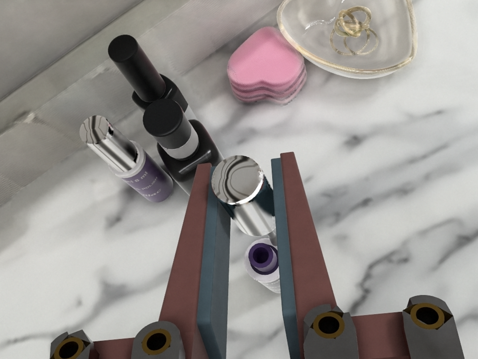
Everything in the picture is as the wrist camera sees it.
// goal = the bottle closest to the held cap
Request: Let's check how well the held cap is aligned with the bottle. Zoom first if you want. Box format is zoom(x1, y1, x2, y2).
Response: zoom(210, 210, 310, 310)
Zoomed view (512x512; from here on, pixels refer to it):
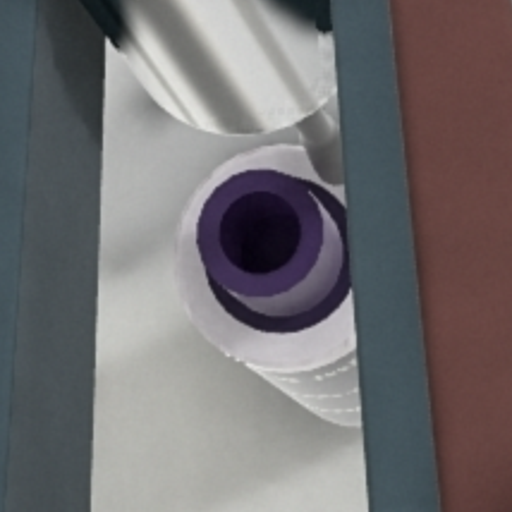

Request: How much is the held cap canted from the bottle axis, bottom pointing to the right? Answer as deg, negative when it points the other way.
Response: 1

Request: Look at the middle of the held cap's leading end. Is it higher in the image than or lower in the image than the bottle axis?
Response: Higher

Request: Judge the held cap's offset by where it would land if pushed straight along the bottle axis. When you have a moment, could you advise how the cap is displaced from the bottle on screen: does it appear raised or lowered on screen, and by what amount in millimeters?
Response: Raised, 5 mm

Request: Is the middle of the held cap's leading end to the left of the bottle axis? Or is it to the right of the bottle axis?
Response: Right

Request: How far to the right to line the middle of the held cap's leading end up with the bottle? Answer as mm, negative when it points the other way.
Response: -7
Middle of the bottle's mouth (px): [260, 232]
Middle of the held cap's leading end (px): [337, 162]
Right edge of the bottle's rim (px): [301, 231]
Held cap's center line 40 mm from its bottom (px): [262, 44]
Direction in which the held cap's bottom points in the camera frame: [0.20, 0.32, 0.93]
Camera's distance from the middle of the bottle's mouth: 22.0 cm

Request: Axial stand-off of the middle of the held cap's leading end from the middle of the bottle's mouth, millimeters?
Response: Can't tell exactly from nearly end-on: about 0 to 13 mm. A side view would settle it.
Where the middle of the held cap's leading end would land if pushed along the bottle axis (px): [345, 176]
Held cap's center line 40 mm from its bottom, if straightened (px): [270, 44]
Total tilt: 1°
